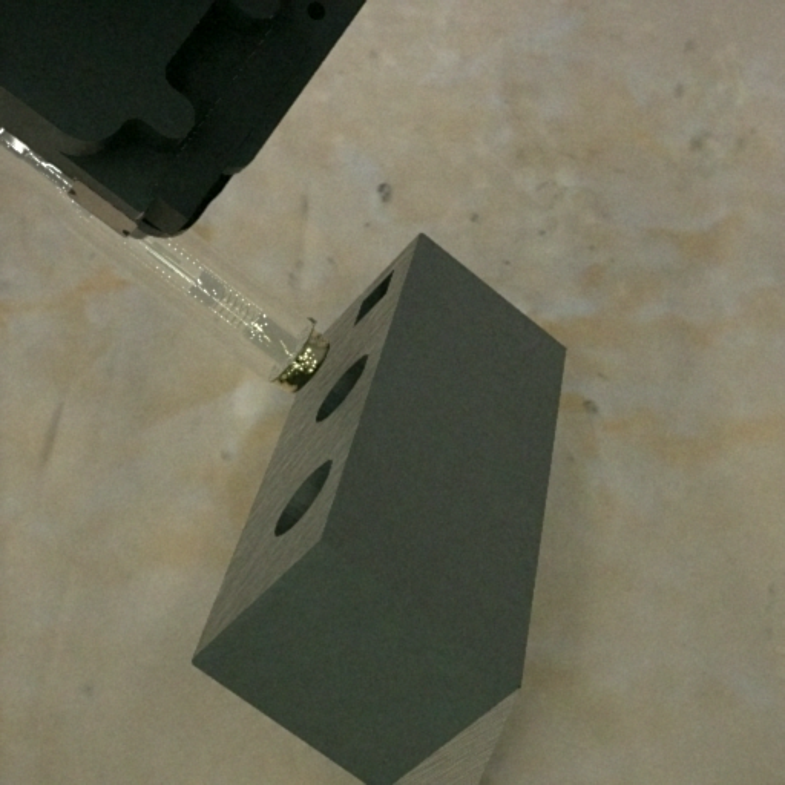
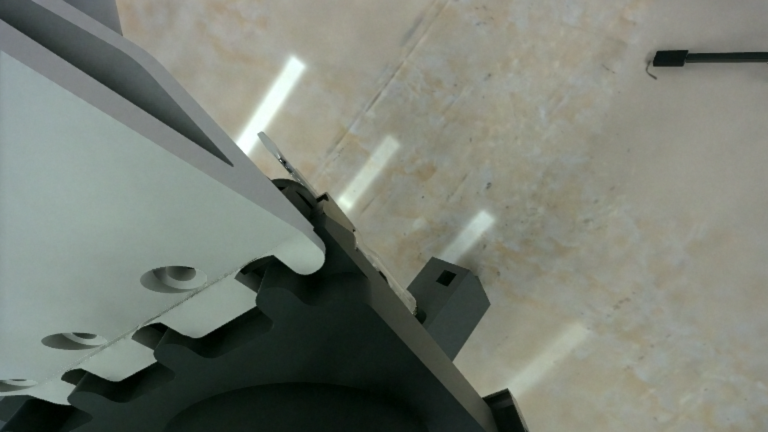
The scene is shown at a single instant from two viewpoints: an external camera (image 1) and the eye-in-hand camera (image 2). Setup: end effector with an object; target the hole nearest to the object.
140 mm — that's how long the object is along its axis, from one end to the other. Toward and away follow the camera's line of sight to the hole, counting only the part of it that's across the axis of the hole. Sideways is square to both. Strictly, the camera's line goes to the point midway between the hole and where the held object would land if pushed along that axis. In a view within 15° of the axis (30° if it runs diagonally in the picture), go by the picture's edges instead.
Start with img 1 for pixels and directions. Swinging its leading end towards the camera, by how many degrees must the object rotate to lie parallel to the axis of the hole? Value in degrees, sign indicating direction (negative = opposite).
1
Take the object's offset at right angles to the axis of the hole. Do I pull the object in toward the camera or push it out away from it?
Pull it in toward the camera, 1.5 mm.
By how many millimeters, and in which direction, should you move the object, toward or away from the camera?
1.5 mm toward the camera
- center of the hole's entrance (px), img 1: (342, 388)
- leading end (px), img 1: (313, 371)
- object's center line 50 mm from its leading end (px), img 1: (101, 209)
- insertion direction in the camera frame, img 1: [0.77, 0.59, 0.23]
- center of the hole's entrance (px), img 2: (415, 318)
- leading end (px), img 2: (410, 311)
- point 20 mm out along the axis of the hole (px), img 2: (401, 301)
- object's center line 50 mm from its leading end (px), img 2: (370, 264)
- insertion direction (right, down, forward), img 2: [0.50, 0.71, 0.50]
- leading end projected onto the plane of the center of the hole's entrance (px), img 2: (414, 316)
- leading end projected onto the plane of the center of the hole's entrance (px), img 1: (338, 390)
